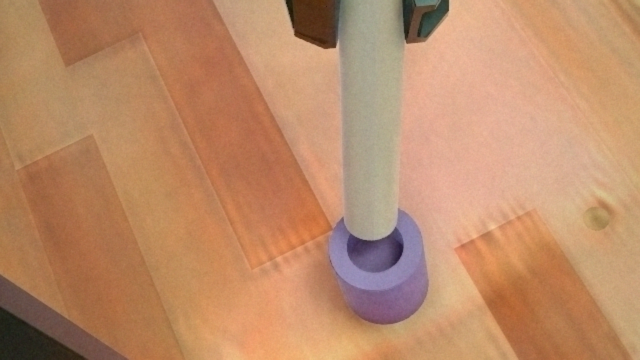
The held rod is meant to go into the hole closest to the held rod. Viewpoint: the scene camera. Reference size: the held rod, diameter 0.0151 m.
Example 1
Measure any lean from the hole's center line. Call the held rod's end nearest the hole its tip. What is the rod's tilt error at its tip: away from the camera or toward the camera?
The tip is off by 11° toward the camera.
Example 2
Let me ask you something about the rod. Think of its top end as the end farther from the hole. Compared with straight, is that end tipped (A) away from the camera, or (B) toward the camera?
A
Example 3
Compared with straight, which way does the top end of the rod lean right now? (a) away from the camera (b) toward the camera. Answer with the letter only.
a
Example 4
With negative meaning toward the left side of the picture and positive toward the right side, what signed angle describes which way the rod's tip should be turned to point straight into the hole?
+9°
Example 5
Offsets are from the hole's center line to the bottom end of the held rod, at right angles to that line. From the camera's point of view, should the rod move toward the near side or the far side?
Toward the near side.
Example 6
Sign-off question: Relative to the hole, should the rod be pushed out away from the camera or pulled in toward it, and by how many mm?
In toward the camera, 6.4 mm
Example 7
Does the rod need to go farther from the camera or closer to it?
Closer to the camera, by 6.4 mm.
